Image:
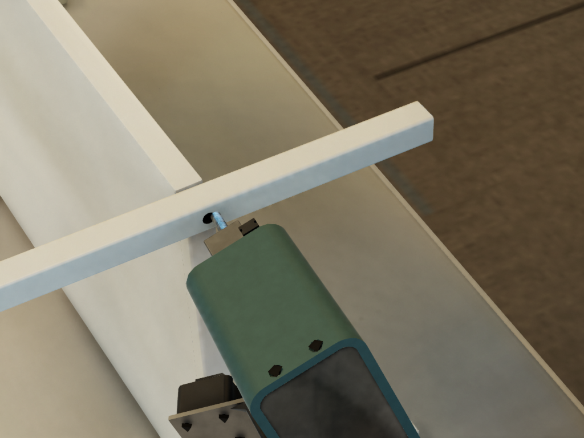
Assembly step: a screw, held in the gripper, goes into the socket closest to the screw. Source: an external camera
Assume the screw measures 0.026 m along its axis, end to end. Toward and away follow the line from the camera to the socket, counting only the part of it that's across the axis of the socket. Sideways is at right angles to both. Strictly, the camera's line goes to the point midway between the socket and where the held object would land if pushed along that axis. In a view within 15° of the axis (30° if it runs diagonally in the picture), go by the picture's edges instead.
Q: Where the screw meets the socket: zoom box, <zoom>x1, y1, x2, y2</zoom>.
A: <zoom>180, 160, 280, 260</zoom>
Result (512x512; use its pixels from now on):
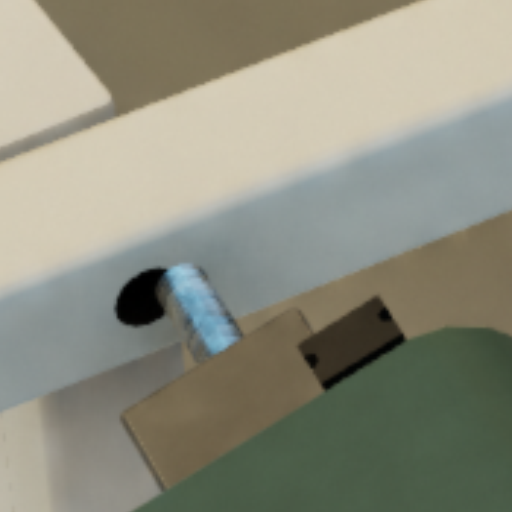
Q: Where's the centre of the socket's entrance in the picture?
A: x=147, y=296
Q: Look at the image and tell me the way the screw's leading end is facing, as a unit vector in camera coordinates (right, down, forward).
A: [-0.38, -0.56, 0.74]
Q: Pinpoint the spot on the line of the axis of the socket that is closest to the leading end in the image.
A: x=150, y=300
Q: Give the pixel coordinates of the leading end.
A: x=179, y=282
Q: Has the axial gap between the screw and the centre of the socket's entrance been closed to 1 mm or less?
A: yes
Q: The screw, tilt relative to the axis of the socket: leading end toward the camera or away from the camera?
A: away
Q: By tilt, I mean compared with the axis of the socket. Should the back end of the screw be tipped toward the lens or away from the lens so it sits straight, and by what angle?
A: Away from the lens, 8°
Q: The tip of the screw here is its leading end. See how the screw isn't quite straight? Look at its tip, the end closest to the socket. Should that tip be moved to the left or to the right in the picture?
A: Left
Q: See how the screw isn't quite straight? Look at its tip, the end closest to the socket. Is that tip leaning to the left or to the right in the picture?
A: Right
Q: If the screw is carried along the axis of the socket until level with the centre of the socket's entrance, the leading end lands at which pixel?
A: x=176, y=278
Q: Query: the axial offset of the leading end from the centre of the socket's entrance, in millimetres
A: 0.6 mm
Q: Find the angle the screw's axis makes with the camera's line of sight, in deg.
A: 41°
